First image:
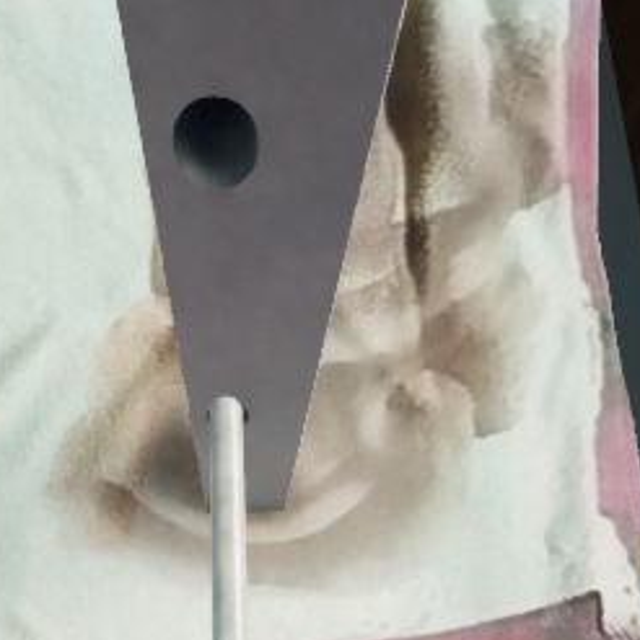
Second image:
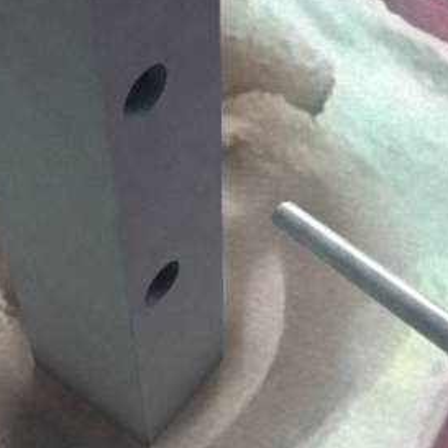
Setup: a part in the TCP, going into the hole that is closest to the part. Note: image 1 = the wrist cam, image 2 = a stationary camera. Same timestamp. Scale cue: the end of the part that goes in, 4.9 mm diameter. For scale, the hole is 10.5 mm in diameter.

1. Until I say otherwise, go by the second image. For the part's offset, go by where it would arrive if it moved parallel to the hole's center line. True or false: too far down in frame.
True
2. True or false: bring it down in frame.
False
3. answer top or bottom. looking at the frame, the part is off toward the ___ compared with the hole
bottom
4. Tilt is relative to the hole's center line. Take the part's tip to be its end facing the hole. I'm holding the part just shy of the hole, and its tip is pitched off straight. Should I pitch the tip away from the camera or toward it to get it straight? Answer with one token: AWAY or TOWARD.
AWAY
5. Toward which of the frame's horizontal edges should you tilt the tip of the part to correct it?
Toward the bottom edge
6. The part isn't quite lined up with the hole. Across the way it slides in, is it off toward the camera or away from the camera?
away
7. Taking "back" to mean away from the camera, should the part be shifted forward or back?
forward
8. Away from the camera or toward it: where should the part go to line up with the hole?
Toward it
